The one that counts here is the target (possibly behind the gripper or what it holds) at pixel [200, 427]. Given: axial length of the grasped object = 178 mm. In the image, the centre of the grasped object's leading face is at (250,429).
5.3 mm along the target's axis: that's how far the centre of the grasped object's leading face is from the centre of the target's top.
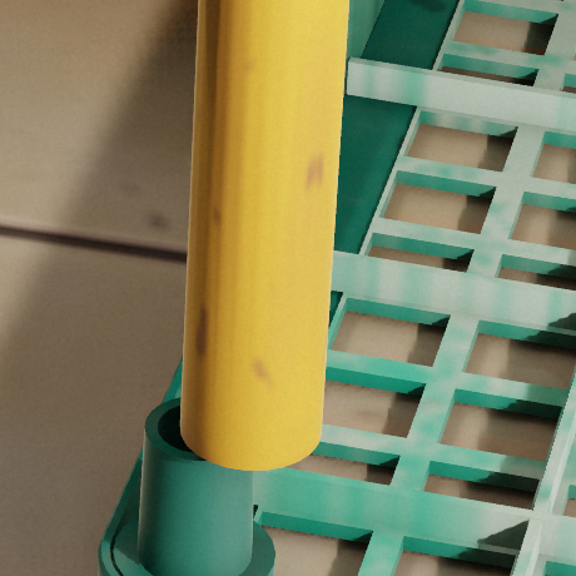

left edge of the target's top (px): (144,425)
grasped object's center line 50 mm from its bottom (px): (267,121)
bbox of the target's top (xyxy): [144, 395, 255, 460]
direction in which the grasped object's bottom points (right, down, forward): [-0.09, 0.84, 0.54]
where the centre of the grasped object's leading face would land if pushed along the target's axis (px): (249,460)
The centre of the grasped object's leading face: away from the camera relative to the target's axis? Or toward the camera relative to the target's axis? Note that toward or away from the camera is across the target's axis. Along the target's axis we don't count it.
toward
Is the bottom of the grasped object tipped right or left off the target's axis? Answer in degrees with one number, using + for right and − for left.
0
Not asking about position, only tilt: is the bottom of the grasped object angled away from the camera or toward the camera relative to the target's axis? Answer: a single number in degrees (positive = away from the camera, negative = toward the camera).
-1
